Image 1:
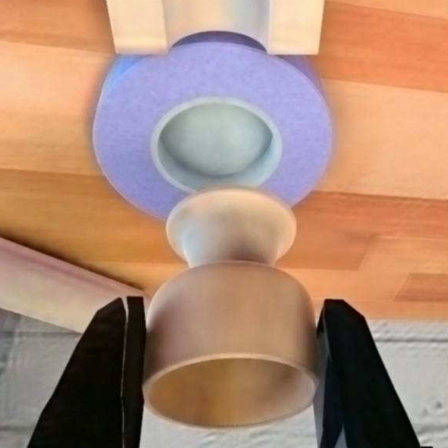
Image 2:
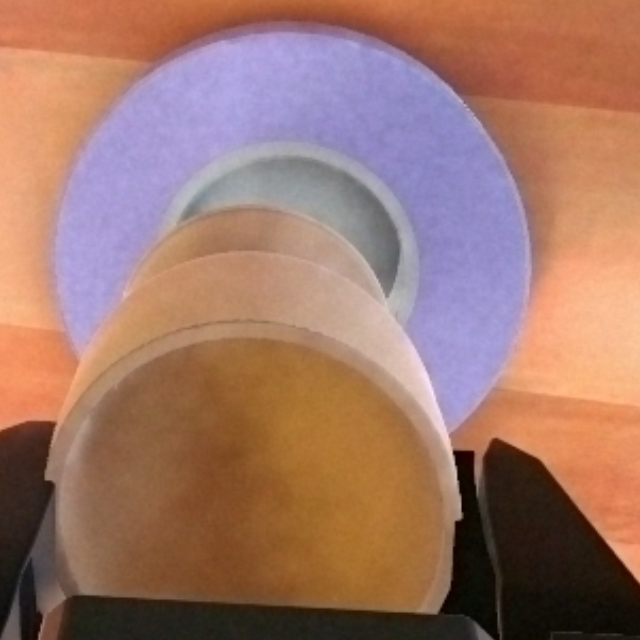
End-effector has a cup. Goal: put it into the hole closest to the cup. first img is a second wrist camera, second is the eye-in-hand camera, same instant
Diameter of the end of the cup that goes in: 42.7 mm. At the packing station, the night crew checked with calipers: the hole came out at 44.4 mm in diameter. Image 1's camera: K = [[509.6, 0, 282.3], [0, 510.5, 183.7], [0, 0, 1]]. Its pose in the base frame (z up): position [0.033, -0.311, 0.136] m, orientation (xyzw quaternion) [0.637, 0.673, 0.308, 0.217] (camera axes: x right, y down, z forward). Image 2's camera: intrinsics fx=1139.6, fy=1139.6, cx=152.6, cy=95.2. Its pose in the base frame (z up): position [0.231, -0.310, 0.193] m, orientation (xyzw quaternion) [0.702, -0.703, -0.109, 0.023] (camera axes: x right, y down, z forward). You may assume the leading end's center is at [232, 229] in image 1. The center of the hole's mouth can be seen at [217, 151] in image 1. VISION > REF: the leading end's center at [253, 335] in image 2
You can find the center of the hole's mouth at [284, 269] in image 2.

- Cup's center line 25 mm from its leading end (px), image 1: [232, 294]
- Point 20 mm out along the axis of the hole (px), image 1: [217, 187]
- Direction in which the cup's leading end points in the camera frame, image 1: [-0.07, -0.71, 0.70]
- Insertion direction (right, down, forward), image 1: [-0.10, -0.69, 0.72]
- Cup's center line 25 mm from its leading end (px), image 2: [251, 403]
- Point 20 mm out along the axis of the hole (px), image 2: [283, 308]
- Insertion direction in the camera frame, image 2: [0.12, -0.19, 0.98]
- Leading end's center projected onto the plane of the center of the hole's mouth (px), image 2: [260, 258]
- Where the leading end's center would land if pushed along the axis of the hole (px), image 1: [229, 155]

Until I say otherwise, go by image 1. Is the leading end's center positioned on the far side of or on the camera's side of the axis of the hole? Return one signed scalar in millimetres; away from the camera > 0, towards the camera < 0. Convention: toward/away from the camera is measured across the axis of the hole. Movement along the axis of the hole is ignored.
2

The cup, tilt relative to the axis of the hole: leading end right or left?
Right

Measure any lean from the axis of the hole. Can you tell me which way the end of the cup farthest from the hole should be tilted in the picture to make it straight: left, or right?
Right

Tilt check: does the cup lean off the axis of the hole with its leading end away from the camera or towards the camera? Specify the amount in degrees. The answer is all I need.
1 deg towards
